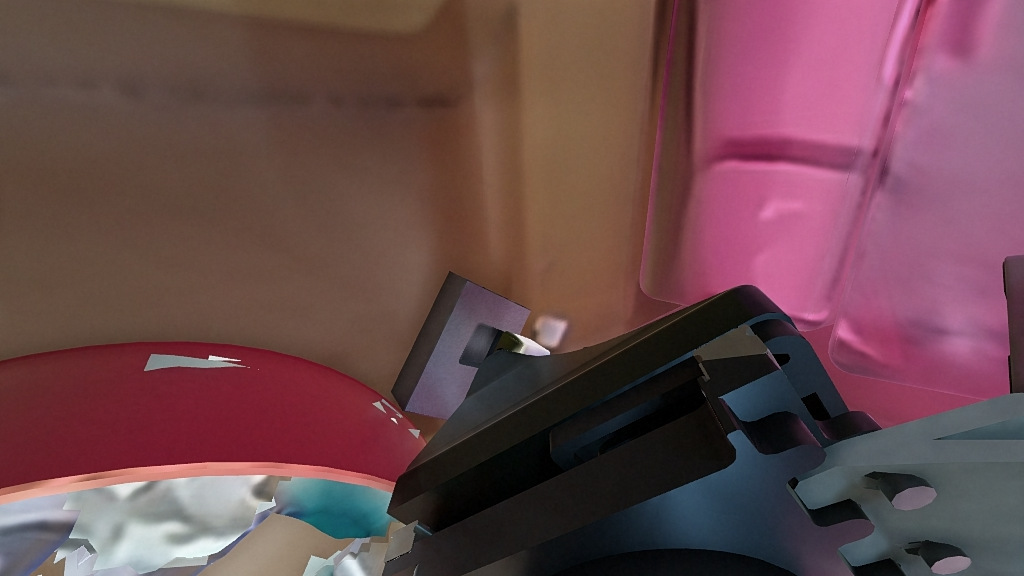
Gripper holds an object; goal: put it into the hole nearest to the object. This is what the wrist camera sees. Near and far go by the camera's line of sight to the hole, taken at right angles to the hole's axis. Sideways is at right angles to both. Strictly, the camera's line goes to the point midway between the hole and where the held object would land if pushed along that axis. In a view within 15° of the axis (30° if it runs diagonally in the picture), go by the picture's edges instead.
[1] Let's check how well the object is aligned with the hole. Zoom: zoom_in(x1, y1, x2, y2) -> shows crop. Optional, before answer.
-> zoom_in(440, 300, 570, 430)
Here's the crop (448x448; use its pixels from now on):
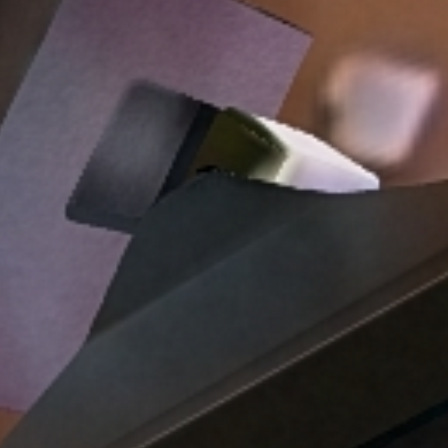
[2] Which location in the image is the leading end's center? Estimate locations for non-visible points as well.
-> x=236, y=193
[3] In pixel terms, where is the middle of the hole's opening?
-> x=150, y=164
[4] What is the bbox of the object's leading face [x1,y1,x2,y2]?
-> [147, 100, 319, 281]
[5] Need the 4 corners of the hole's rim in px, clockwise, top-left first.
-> x=131, y=71, x=234, y=114, x=168, y=251, x=60, y=217
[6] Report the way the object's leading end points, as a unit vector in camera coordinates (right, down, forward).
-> [-0.57, -0.27, 0.78]
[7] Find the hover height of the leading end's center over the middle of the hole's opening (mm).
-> 19.6 mm
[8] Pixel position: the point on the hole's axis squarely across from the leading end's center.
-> x=217, y=215
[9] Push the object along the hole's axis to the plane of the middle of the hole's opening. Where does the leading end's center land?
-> x=168, y=144
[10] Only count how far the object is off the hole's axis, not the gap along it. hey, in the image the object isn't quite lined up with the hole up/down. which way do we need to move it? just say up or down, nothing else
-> down
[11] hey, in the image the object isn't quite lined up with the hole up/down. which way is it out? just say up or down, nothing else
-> up
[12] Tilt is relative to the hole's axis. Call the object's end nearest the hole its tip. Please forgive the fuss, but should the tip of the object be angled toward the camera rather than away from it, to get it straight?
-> No
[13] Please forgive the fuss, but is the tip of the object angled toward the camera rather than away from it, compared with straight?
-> Yes
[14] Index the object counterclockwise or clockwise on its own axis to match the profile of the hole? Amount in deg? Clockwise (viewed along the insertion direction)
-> 0°
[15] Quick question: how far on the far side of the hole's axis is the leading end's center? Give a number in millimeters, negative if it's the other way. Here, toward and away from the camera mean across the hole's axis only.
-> 0.5
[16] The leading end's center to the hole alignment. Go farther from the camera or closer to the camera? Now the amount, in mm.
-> closer, 0.5 mm
